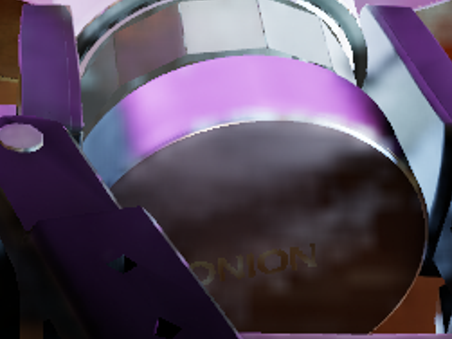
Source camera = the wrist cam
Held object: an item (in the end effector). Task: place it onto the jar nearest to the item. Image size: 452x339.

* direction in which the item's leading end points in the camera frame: [-0.03, -0.61, 0.79]
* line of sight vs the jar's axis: 52°

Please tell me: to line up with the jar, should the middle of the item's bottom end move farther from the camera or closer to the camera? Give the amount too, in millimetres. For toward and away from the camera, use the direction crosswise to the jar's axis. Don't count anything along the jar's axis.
farther, 0.3 mm
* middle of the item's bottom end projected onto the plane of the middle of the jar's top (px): [222, 142]

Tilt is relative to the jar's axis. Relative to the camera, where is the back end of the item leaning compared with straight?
Toward the camera

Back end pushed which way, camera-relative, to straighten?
Away from the camera.
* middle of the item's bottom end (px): [232, 197]
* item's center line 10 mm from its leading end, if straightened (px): [243, 262]

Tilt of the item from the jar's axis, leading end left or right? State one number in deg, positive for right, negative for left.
-3

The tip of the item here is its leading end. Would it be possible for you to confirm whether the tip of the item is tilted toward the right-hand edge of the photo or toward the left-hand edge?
It is tilted toward the left-hand edge.
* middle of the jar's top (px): [222, 144]
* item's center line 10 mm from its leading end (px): [245, 249]
